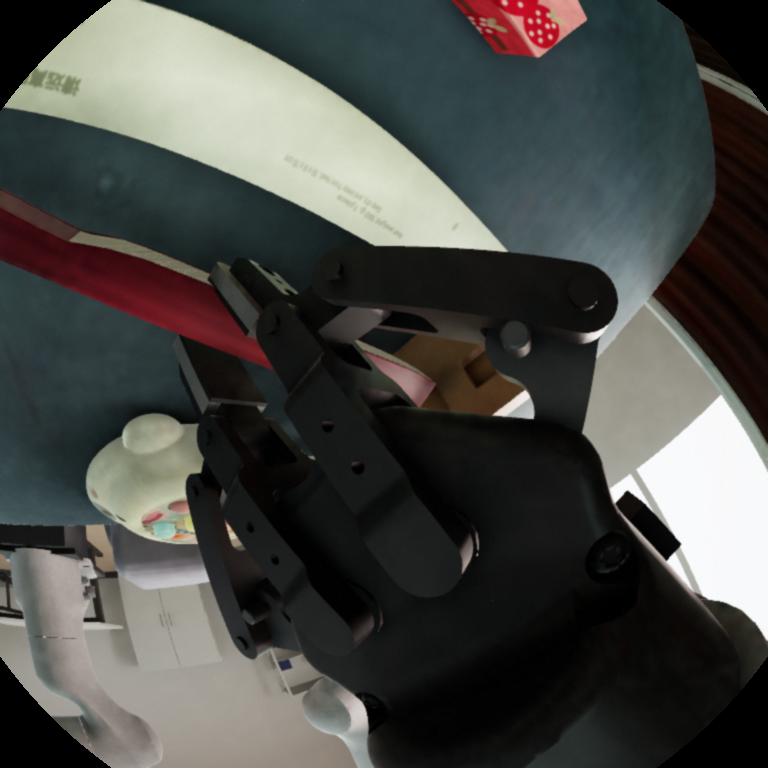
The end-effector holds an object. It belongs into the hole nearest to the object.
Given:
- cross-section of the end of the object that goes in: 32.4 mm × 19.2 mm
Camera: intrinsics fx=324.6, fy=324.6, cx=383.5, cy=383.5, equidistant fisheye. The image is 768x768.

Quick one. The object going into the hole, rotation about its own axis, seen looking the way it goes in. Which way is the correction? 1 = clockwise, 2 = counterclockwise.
1

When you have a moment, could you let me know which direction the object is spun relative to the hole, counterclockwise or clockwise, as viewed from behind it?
Counterclockwise

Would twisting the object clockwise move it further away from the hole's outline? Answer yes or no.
No

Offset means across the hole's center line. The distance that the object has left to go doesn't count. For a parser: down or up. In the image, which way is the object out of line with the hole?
up

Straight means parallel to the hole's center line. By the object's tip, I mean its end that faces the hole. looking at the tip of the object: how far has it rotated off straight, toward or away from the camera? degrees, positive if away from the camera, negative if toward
+2°

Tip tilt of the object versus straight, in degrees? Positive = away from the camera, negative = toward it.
+2°

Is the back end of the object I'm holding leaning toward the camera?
Yes.
